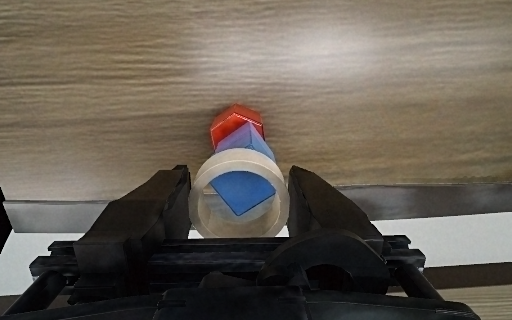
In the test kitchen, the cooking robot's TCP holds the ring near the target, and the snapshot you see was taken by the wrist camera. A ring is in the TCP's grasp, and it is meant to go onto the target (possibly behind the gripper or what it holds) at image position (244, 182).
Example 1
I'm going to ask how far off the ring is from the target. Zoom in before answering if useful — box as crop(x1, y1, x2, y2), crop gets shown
crop(140, 80, 310, 250)
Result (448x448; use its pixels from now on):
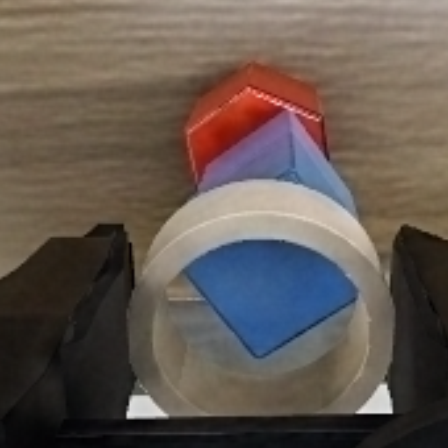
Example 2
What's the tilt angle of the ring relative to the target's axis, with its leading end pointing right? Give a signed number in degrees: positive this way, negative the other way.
-1
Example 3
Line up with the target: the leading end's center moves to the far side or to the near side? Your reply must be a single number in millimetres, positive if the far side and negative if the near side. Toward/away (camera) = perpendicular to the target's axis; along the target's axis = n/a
2.6
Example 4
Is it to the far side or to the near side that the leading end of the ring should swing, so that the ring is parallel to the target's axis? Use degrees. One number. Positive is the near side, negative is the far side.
-1
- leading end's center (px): (263, 292)
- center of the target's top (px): (274, 271)
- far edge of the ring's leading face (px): (260, 393)
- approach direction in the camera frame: [-0.04, -0.34, 0.94]
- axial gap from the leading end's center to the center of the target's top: 14.1 mm
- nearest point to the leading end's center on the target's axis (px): (273, 306)
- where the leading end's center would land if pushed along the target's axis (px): (264, 258)
